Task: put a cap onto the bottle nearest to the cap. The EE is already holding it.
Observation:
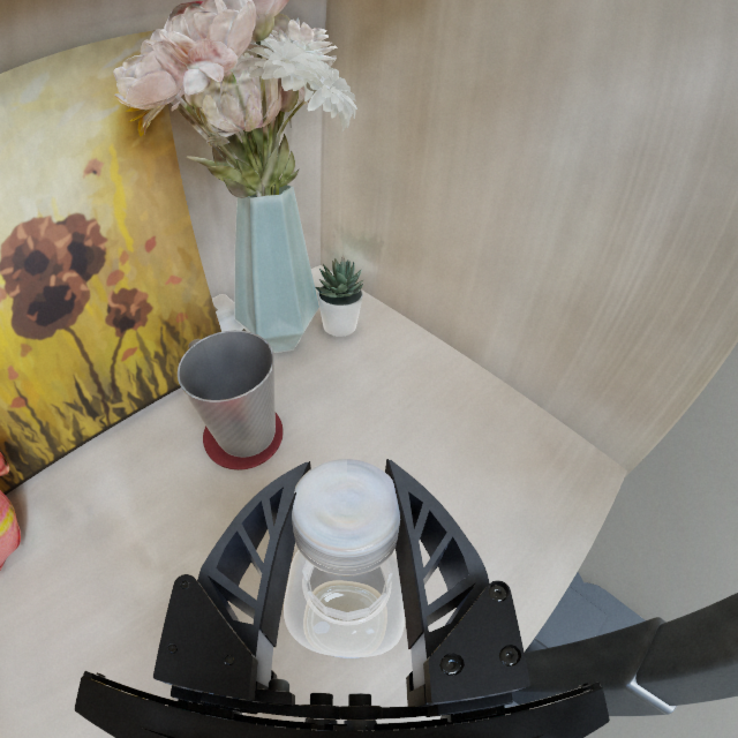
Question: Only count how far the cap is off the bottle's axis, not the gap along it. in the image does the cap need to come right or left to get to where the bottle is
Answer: right
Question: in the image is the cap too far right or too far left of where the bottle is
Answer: too far left
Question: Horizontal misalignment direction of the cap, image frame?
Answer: left
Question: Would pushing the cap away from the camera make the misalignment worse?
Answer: Yes
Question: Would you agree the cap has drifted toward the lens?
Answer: No
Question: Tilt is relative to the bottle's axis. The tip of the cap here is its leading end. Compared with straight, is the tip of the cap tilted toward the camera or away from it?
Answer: The tip is tilted 5° toward the camera.
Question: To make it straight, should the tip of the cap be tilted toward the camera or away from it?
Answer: The tip should be tilted 5° away from the camera.
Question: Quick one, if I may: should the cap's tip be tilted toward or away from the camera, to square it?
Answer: Away
